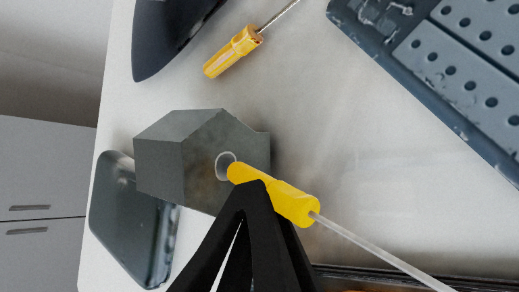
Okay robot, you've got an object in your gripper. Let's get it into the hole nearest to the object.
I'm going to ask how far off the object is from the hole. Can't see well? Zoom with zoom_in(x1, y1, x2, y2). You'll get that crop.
zoom_in(180, 110, 310, 240)
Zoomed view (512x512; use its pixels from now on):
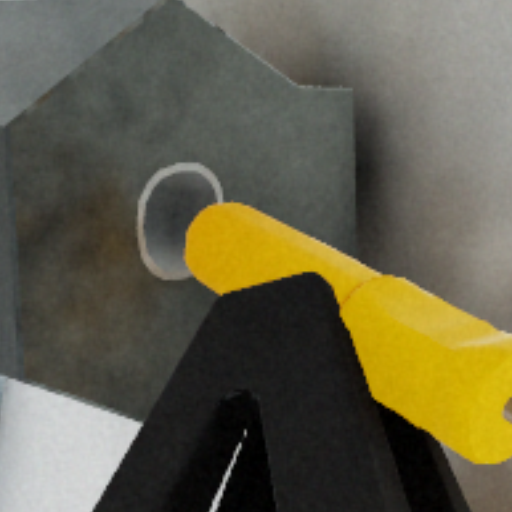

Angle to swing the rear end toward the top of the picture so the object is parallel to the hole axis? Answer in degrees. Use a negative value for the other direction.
13

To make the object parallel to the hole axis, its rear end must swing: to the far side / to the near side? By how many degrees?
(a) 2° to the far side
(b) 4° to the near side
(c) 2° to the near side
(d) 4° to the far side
d

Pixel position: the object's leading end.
(212, 237)

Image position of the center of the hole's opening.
(182, 221)

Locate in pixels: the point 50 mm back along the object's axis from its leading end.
(502, 401)

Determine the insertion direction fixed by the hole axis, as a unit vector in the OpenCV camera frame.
[-0.74, -0.06, 0.67]

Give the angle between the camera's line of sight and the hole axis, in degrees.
42°

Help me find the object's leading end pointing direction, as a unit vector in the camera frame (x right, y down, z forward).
[-0.64, -0.27, 0.72]

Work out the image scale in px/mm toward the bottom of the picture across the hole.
7.5

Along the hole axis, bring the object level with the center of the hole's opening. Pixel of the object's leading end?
(178, 231)

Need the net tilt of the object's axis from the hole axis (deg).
14°
